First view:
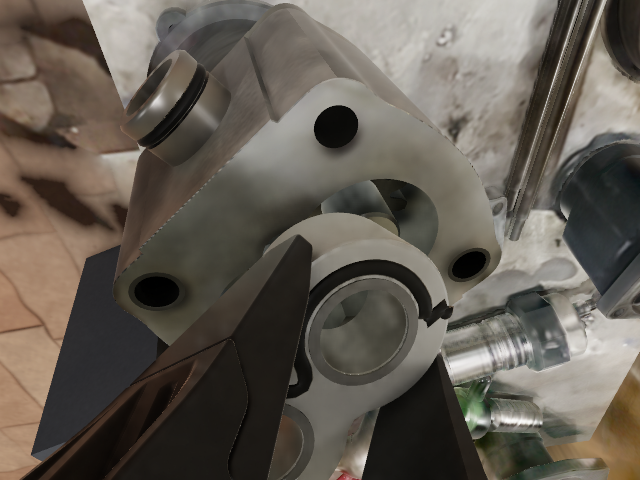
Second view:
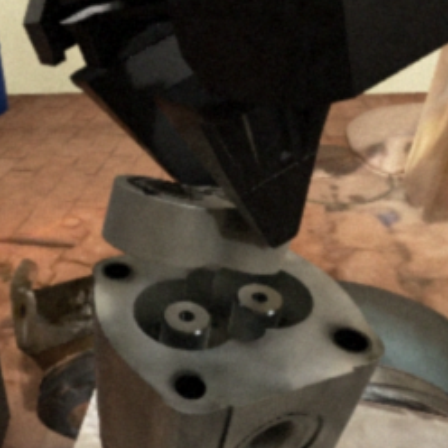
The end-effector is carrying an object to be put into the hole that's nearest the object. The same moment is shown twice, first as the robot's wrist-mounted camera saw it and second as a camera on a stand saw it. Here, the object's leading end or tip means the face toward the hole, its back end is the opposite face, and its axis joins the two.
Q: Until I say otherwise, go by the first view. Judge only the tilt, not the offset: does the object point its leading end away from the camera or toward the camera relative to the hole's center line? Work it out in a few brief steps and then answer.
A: If it were straight, the object would be seen about 51° from end-on
It's seen about 33° from end-on
Its back end leans 51 - 33 = 18° toward the camera, so its leading end points away from the camera
So: Away
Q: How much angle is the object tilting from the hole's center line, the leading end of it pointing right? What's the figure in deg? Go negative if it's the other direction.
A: -9
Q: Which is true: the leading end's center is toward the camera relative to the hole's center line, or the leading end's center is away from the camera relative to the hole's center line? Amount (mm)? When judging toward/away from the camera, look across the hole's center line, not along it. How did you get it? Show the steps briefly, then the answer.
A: The first view: leading end at (285, 340), hole at (325, 277)
The second view: leading end at (192, 250), hole at (223, 302)
Let g be the gap along the axis, d the offset away from the first view's camera, and s the offset to the right in the first view
s ≈ -14.8 mm
In the first view it looks 11.8 mm out along the axis: 0.71 g + 0.7 d + 0.06 s = 11.8
In the second view it looks 17.5 mm out along the axis: 0.77 g - 0.64 d + 0.06 s = 17.5
Solving: g = 21.1 mm, d = -3.3 mm
So: 3.3 mm toward
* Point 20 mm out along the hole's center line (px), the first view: (342, 329)
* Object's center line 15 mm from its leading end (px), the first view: (302, 373)
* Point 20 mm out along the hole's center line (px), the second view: (231, 262)
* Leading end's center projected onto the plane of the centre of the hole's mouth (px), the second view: (186, 292)
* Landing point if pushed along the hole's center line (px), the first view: (274, 283)
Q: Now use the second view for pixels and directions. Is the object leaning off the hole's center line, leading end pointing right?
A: No
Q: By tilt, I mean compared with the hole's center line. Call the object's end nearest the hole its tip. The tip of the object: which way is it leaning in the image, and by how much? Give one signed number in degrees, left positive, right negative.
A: 8°
